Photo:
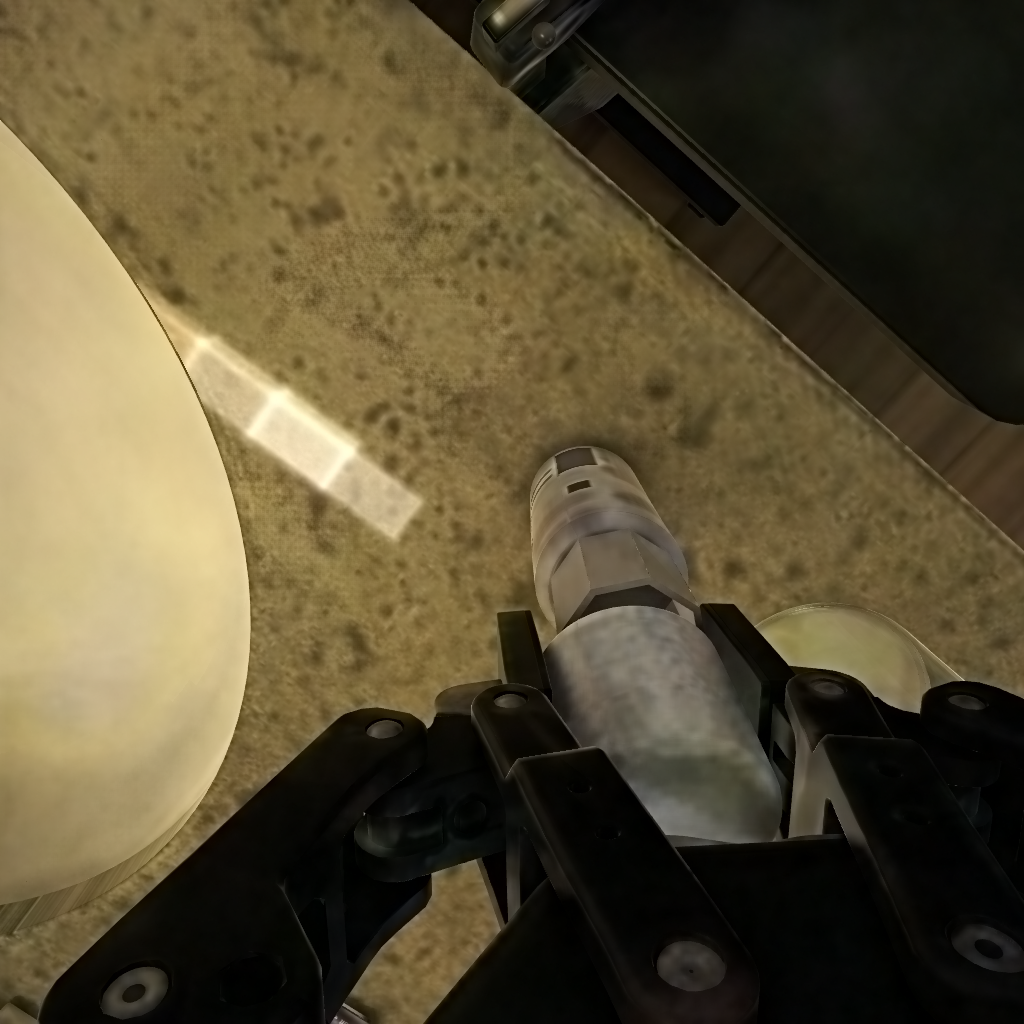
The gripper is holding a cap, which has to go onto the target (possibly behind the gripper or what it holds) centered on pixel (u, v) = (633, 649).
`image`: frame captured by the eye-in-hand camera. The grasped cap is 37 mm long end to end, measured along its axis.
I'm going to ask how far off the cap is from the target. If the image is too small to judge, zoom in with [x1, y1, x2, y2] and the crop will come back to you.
[390, 430, 810, 850]
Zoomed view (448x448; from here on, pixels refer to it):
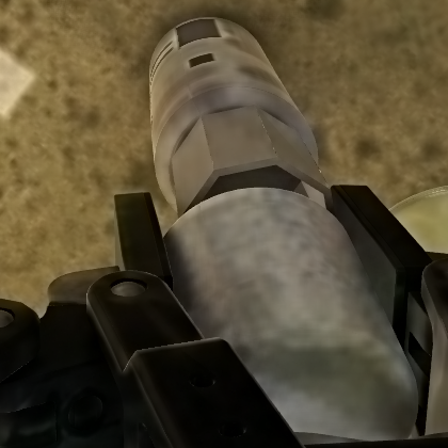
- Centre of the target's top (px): (259, 233)
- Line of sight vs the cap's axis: 39 degrees
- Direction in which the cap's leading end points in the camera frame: [-0.06, -0.44, 0.90]
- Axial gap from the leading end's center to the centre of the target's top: 6.0 mm
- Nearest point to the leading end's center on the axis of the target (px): (264, 248)
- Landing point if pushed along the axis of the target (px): (247, 249)
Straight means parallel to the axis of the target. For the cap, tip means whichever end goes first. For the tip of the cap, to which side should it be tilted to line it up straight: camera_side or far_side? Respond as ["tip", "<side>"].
["tip", "far_side"]
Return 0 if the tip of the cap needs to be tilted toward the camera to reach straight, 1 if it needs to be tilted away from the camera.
1
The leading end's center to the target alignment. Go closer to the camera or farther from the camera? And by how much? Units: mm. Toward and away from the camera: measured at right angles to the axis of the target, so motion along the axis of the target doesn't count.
2.4 mm closer
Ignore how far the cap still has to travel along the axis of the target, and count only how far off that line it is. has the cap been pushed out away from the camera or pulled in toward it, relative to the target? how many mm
pushed out away from the camera, 2.4 mm
